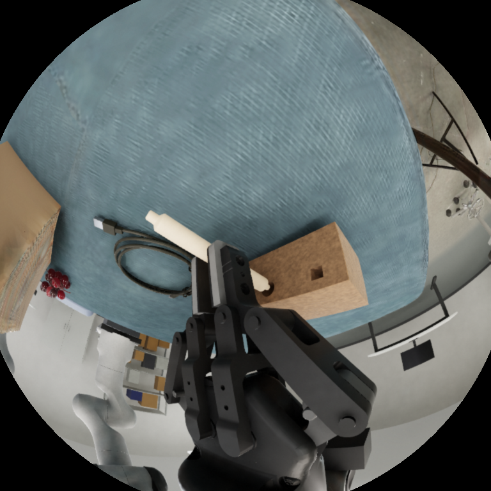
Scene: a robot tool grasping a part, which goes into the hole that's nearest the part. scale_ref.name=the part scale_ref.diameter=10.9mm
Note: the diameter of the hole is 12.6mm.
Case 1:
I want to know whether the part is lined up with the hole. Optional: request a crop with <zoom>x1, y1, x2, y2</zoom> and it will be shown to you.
<zoom>220, 240, 320, 340</zoom>
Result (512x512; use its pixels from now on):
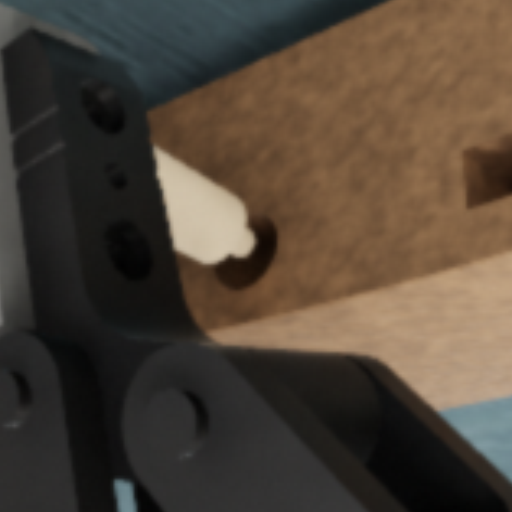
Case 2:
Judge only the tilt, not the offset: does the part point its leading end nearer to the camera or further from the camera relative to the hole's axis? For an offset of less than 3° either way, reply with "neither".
neither
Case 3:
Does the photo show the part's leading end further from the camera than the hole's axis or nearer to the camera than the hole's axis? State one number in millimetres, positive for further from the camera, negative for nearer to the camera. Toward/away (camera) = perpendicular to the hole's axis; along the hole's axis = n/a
-1
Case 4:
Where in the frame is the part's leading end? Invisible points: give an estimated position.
(246, 245)
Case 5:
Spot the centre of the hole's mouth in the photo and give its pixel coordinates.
(245, 251)
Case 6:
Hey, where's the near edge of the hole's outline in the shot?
(270, 265)
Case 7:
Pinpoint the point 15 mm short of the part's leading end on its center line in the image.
(179, 207)
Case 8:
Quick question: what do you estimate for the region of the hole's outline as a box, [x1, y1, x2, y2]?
[213, 213, 277, 290]
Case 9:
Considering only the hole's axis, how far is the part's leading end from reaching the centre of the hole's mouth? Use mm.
2 mm
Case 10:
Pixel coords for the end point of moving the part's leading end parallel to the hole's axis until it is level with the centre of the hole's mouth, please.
(253, 249)
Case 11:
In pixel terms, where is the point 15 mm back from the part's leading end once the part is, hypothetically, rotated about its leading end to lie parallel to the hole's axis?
(178, 208)
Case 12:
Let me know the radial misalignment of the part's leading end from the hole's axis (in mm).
2 mm
